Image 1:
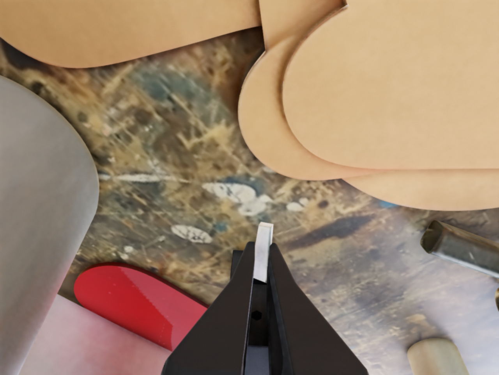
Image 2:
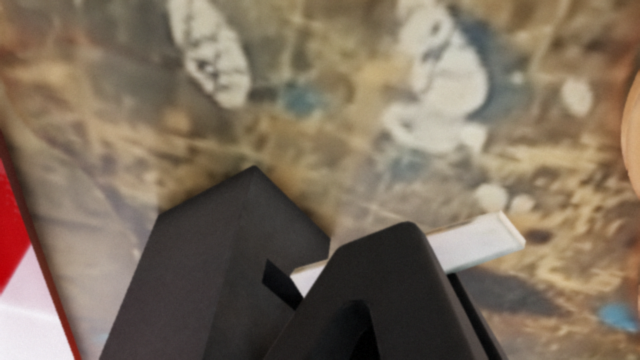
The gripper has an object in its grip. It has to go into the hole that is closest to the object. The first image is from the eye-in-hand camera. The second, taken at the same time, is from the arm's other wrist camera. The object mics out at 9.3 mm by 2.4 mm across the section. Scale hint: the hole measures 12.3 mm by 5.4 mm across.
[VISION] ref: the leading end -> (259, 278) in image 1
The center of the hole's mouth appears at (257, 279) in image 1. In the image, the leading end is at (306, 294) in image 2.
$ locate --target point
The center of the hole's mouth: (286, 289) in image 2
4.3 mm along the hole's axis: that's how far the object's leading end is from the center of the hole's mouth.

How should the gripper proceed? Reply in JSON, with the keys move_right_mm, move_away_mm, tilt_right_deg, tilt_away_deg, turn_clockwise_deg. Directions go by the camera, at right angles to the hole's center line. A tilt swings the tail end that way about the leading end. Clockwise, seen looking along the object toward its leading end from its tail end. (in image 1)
{"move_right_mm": -0.6, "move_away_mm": 2.3, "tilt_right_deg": -1, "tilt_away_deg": 2, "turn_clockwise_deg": -23}
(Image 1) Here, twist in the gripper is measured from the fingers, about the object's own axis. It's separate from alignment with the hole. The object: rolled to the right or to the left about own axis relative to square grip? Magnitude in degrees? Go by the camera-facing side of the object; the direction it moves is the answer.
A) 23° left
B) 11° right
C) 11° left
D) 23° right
A
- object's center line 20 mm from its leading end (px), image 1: (262, 251)
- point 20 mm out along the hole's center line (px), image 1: (260, 252)
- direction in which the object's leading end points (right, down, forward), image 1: [-0.06, 0.78, 0.62]
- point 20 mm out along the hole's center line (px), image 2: (382, 252)
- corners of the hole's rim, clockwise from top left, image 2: (267, 258), (309, 295), (306, 320), (261, 282)
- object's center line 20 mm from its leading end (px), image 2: (407, 261)
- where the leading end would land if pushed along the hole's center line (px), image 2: (286, 301)
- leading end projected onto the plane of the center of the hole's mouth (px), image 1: (258, 283)
